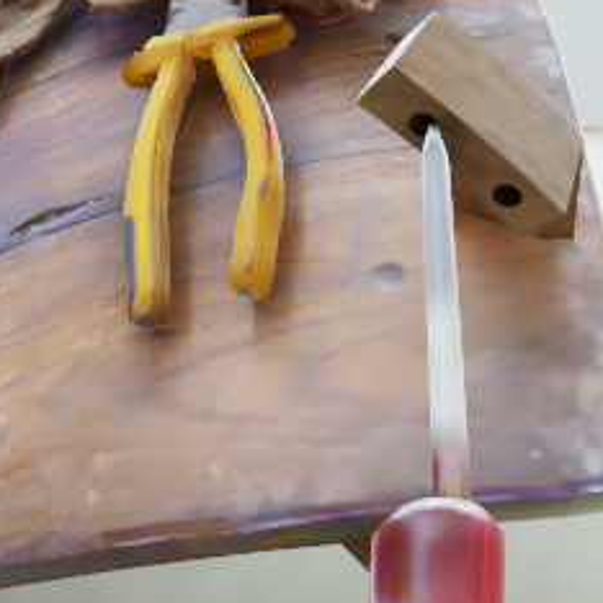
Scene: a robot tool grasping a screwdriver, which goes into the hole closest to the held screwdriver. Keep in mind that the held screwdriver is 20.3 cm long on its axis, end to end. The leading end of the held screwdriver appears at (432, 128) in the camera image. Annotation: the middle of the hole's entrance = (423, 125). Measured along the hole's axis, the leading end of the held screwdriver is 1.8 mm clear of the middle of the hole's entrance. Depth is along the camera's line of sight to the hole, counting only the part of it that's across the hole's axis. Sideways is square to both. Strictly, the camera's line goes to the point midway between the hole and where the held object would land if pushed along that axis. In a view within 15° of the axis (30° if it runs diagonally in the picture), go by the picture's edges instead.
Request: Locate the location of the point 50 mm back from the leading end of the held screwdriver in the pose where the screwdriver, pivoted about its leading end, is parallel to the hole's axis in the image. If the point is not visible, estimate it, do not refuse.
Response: (361, 262)
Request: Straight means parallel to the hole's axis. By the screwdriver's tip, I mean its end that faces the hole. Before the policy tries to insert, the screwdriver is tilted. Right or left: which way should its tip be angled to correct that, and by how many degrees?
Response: Right, 16 degrees
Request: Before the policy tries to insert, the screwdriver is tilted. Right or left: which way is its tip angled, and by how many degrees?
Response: Left, 16 degrees
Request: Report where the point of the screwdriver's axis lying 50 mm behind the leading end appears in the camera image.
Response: (436, 287)
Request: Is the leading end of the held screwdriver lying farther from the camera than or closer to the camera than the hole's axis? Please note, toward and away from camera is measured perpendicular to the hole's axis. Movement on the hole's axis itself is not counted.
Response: Closer
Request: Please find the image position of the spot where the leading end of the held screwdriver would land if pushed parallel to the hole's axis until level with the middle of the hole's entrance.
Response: (435, 124)
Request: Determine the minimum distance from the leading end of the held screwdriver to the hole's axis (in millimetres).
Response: 3 mm
